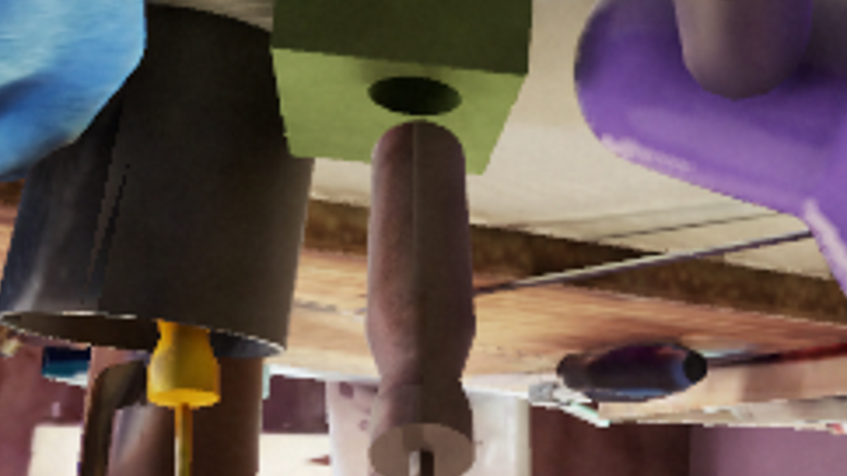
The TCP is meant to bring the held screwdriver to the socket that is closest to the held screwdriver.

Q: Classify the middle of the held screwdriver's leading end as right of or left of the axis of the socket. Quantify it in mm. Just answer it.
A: 1.9 mm right
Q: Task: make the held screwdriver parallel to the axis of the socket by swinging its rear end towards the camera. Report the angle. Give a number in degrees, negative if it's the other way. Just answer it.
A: -34.8
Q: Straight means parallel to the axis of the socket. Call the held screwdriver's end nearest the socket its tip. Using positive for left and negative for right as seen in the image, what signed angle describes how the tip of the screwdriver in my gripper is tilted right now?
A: 3.1°
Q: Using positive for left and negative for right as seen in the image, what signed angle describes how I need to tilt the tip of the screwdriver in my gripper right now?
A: -3.1°
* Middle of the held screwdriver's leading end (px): (418, 149)
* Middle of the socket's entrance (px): (414, 97)
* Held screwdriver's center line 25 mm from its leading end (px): (419, 219)
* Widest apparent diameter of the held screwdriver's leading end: 78 px
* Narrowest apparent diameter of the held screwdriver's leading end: 65 px
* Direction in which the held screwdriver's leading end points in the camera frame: [0.00, -0.75, 0.66]
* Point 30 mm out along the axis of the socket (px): (403, 223)
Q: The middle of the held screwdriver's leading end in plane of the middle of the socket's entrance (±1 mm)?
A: No
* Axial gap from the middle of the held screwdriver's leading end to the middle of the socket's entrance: 12.5 mm
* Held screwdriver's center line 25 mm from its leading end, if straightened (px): (409, 256)
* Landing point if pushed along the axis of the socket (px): (422, 97)
